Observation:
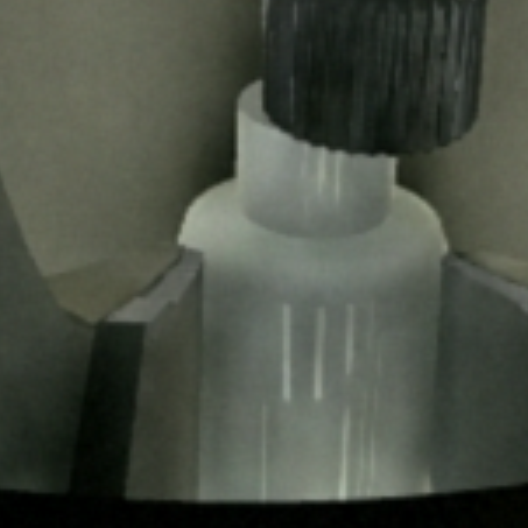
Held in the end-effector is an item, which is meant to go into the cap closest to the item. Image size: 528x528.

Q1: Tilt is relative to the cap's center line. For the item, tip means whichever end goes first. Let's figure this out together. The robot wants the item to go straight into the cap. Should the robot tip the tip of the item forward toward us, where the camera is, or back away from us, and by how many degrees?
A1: Forward toward us, 1.8 degrees.

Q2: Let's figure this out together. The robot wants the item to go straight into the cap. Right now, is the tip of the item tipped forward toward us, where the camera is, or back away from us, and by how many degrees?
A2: Back away from us, 1.8 degrees.

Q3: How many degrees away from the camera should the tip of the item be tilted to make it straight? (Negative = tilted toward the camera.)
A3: -1.8°

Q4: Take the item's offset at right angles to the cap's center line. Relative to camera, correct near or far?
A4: Near

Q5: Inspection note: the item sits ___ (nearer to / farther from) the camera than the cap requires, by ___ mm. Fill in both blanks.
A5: Farther from, 1.7 mm

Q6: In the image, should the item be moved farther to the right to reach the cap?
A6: Yes

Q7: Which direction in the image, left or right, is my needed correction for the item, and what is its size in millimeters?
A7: Right, 3.7 mm

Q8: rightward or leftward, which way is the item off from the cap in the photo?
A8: leftward
